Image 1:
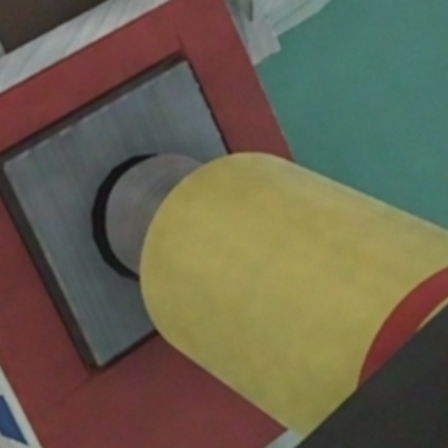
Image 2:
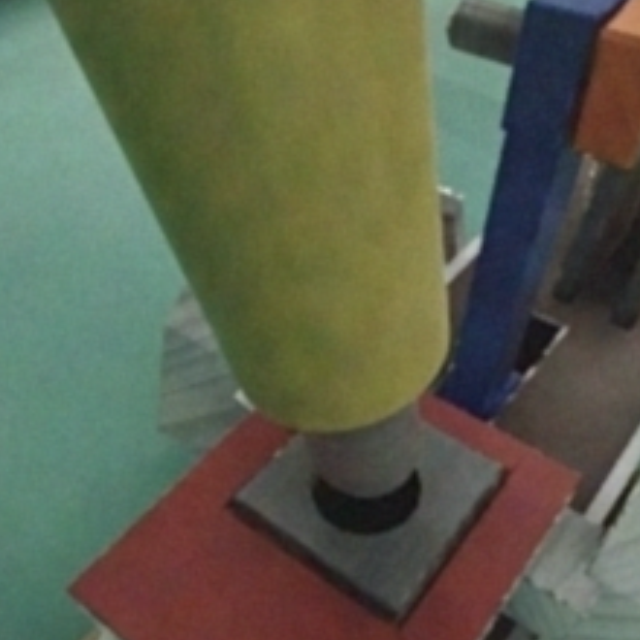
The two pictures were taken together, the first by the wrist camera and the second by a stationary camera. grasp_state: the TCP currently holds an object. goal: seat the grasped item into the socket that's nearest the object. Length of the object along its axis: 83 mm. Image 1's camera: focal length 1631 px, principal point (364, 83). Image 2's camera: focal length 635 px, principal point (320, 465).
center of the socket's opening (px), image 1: (148, 218)
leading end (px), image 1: (153, 209)
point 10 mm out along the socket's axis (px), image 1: (193, 223)
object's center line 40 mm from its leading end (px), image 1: (332, 310)
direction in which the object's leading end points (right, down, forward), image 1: [-0.52, -0.17, 0.84]
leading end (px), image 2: (370, 458)
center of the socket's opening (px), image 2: (365, 485)
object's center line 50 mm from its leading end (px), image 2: (253, 36)
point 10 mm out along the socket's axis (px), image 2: (369, 441)
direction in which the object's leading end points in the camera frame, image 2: [0.22, 0.54, 0.81]
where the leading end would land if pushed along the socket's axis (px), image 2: (369, 474)
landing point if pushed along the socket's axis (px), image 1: (138, 207)
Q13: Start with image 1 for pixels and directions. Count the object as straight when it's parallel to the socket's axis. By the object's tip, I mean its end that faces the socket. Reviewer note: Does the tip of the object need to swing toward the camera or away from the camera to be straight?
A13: The tip needs to swing 3° toward the camera.
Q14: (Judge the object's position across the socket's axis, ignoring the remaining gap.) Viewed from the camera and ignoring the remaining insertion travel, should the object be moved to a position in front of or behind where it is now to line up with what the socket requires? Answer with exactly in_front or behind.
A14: behind
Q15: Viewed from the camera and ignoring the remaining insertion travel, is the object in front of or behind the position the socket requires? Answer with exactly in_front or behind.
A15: in_front
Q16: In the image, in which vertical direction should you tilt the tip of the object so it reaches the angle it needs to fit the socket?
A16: Down
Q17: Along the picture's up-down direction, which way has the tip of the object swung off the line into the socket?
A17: Upward
